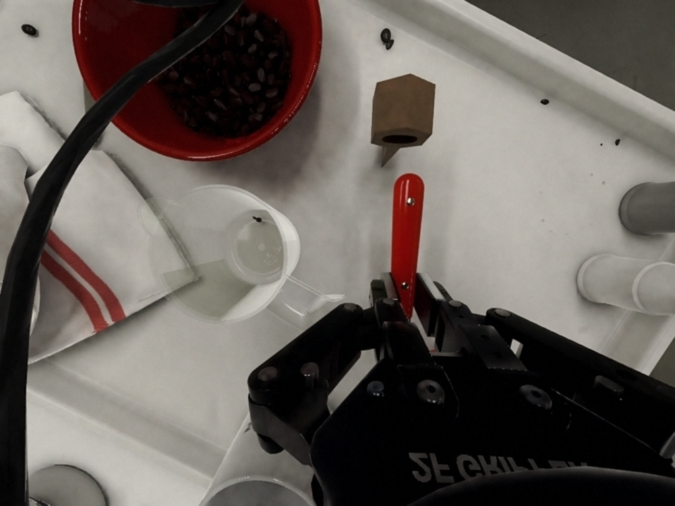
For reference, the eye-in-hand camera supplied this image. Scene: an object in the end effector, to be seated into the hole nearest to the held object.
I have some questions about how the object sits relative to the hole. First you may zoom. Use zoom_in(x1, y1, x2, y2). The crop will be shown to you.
zoom_in(280, 110, 510, 340)
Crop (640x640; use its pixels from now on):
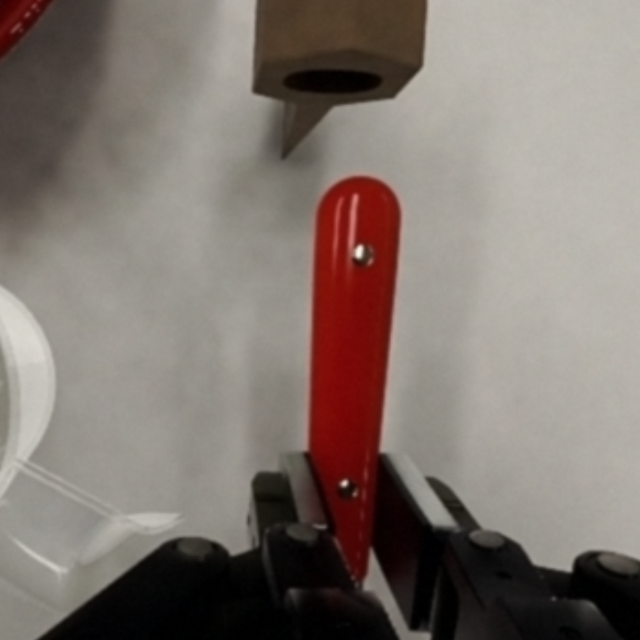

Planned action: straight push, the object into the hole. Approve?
Not yet. Swing the object's tail end 4 deg to the near side, pivoting on its leading end. Move the object 7.0 mm left and 5.2 mm to the far side. Then slide it straight in.
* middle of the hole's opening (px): [332, 82]
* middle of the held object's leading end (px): [360, 176]
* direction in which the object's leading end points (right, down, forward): [0.03, -0.99, -0.14]
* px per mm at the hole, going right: 4.8
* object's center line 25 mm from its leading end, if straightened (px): [353, 297]
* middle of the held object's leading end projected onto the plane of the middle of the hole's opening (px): [367, 72]
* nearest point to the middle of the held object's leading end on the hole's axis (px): [326, 181]
